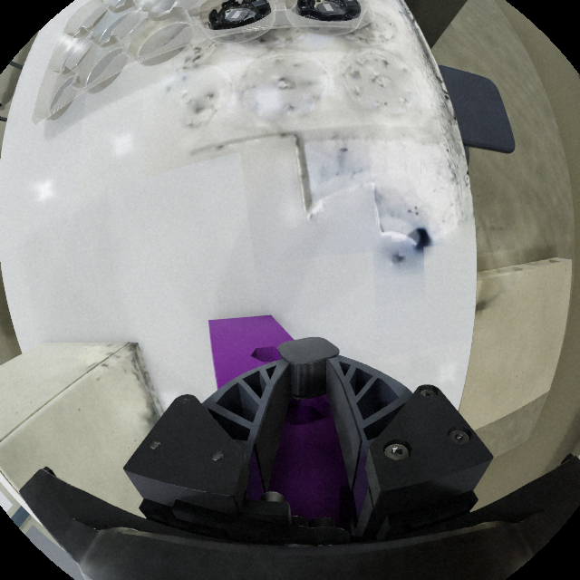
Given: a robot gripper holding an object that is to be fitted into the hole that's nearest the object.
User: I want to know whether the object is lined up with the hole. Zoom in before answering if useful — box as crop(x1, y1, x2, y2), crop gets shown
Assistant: crop(240, 350, 370, 480)
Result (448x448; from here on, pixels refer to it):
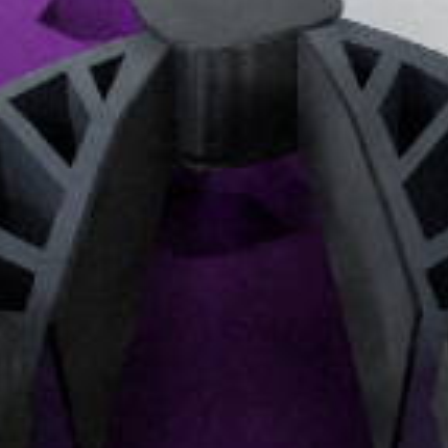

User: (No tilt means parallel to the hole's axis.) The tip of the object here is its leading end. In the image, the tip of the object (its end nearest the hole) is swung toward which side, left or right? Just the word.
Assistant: right

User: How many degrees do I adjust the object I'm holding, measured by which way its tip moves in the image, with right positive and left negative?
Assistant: -4°

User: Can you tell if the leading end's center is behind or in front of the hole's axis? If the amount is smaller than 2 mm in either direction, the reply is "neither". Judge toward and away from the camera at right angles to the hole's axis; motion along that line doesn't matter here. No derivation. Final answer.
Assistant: Behind

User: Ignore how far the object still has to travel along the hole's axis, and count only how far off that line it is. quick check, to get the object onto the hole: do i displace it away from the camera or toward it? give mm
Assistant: toward the camera, 2.8 mm

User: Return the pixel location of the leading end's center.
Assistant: (237, 119)

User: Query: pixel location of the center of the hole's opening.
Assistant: (214, 191)

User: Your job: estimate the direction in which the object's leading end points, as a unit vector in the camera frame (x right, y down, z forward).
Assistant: [0.06, 0.98, 0.19]

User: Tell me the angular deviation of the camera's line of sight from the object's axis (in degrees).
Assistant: 57

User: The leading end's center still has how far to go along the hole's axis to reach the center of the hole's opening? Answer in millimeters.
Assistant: 12.2 mm

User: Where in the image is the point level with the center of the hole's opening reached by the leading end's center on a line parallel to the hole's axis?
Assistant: (233, 181)
